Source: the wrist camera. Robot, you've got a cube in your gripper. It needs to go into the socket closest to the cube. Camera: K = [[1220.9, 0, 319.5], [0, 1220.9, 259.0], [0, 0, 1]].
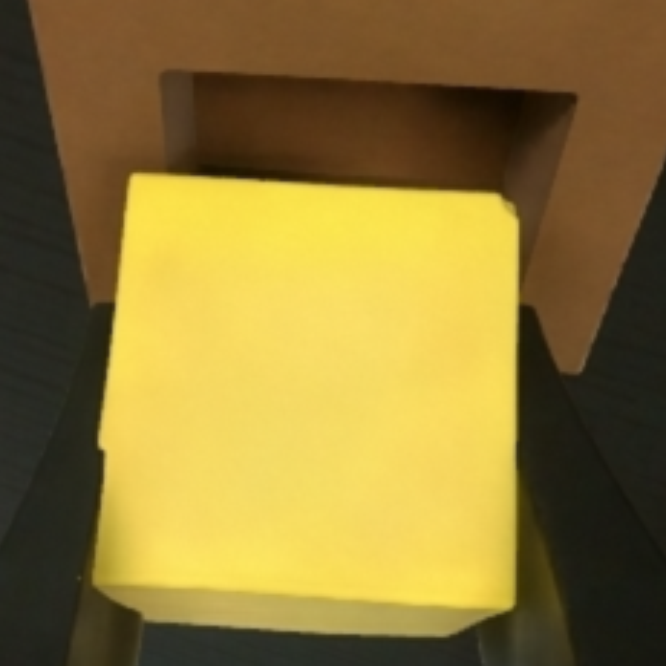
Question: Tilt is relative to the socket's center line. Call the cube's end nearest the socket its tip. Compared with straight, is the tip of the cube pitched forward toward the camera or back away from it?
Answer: The tip is pitched forward toward the camera.
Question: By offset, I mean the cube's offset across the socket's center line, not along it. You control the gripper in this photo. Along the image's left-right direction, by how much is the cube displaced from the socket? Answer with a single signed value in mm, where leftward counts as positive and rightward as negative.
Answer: +3.7 mm
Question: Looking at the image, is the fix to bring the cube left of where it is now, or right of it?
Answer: The fix is to bring it right.
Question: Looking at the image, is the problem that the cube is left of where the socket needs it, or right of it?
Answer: It's left of it.
